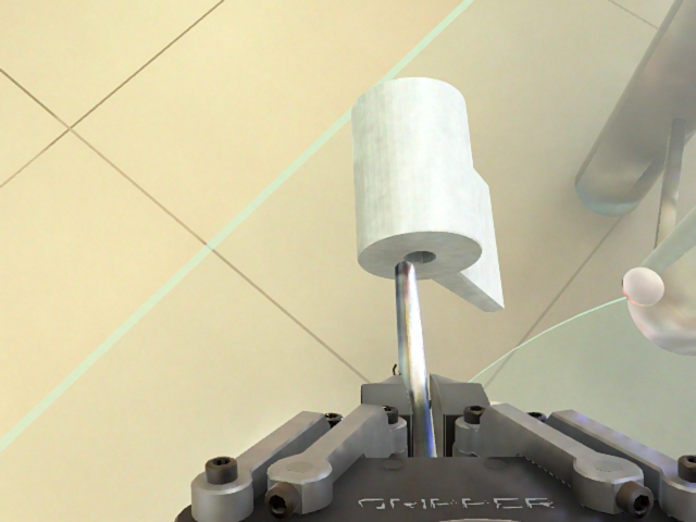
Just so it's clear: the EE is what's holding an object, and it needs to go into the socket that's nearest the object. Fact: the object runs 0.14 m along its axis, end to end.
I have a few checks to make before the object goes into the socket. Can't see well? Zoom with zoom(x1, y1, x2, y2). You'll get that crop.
zoom(330, 190, 490, 350)
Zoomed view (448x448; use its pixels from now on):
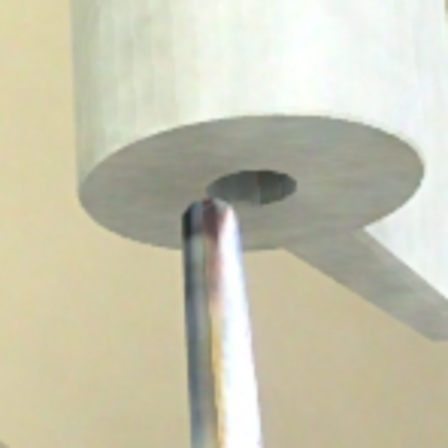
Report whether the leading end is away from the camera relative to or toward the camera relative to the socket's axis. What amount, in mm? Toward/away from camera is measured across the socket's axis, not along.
9.4 mm toward
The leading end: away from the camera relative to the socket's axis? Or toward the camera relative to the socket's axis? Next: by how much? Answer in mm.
9.4 mm toward
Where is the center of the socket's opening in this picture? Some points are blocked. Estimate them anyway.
(251, 188)
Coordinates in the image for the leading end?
(207, 204)
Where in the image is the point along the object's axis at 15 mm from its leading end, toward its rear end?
(216, 320)
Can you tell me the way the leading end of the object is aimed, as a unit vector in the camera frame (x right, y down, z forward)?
[-0.04, -0.92, 0.39]
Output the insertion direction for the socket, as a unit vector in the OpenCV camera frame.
[-0.03, -0.92, 0.39]
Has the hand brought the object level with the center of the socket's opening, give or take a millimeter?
no
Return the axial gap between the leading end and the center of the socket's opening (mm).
5.6
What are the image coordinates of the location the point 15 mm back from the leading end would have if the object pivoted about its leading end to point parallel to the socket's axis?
(216, 320)
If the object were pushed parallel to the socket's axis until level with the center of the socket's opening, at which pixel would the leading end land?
(204, 162)
